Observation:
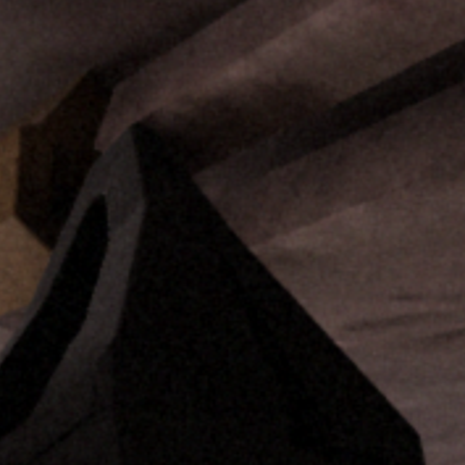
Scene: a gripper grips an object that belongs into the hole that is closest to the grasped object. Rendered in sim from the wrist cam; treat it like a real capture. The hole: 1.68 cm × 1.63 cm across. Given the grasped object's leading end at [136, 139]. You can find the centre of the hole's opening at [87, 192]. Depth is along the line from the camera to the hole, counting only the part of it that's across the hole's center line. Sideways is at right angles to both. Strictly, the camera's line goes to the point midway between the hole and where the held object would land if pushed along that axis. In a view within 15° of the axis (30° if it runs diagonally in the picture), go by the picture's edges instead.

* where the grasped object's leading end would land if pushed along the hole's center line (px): [95, 162]
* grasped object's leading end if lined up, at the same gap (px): [128, 170]
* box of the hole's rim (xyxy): [48, 142, 122, 241]
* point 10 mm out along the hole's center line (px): [118, 175]
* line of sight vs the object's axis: 46°

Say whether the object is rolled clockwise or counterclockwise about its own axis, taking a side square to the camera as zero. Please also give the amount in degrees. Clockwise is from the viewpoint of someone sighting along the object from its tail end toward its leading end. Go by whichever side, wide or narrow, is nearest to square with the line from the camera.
counterclockwise, 32°
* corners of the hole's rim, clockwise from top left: [53, 142], [122, 166], [121, 241], [48, 220]

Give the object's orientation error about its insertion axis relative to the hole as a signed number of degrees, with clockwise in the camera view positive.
18°

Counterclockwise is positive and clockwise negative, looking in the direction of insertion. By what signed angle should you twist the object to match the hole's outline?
+18°
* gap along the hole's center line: 13.0 mm

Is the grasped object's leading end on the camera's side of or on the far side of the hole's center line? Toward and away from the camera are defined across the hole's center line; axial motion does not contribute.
far side

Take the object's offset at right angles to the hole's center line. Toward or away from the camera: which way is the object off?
Away from the camera
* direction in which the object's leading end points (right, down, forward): [-0.60, 0.36, 0.71]

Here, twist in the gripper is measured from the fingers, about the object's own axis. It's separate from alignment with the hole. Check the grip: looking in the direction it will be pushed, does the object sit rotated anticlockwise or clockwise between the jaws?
It sits rotated clockwise between the jaws.

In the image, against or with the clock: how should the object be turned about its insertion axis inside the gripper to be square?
against the clock
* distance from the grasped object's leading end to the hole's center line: 7.1 mm
